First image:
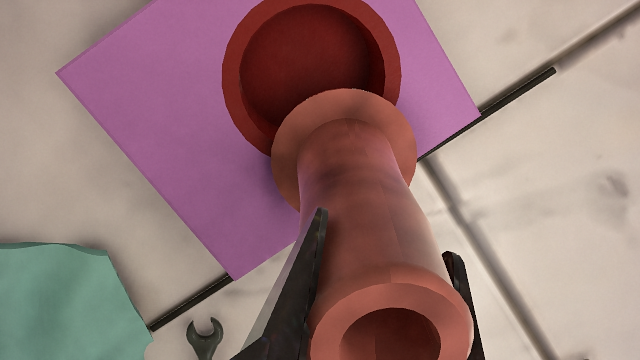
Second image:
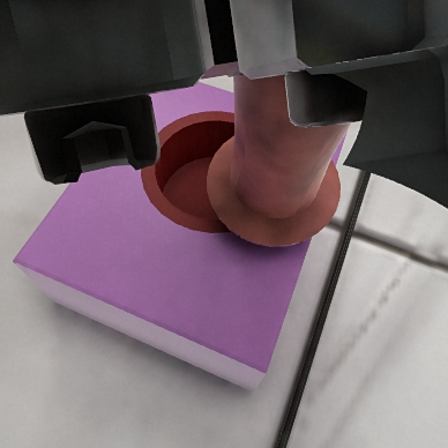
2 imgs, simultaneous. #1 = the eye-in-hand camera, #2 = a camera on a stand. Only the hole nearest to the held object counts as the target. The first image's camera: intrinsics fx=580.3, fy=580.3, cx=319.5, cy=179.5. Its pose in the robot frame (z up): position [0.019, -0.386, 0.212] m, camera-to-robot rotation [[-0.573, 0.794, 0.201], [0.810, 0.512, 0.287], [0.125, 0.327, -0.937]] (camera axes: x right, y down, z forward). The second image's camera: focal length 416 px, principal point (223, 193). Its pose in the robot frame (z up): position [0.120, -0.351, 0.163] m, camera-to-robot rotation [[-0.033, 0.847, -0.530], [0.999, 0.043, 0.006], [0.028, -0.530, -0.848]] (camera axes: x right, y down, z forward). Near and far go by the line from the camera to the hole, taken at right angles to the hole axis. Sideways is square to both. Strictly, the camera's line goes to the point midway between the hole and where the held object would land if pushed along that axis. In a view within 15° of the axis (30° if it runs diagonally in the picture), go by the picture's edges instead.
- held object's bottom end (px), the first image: (343, 156)
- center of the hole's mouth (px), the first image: (313, 80)
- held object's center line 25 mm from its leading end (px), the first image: (351, 192)
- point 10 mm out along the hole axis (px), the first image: (317, 86)
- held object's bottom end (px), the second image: (272, 186)
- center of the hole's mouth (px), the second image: (215, 166)
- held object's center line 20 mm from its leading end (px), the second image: (280, 154)
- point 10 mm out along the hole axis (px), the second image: (216, 149)
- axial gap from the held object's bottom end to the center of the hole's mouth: 8 mm
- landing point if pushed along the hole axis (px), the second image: (269, 199)
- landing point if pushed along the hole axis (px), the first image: (339, 149)
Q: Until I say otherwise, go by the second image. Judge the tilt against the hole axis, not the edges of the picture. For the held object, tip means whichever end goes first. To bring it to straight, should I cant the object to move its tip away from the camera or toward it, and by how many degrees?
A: Tip toward the camera, 6°
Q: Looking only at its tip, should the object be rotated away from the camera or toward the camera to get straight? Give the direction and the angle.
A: Toward the camera, 6°
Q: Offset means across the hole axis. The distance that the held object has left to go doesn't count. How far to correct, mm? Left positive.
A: 20 mm
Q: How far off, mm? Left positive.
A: -20 mm
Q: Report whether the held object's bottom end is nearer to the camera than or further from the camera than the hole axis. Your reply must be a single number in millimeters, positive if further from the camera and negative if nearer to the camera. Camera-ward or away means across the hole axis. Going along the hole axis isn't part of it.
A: -11
